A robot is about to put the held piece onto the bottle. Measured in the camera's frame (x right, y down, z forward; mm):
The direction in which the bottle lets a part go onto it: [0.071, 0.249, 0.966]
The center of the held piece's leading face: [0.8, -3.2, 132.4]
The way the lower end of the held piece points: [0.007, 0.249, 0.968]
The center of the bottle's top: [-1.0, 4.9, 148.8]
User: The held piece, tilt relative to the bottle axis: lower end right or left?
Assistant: left

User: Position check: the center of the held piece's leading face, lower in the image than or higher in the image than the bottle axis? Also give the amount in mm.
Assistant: higher, 3.7 mm

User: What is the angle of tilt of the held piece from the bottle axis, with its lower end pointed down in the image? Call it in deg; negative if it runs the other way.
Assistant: 0

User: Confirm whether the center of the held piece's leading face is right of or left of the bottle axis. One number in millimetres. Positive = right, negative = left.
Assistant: +3.1
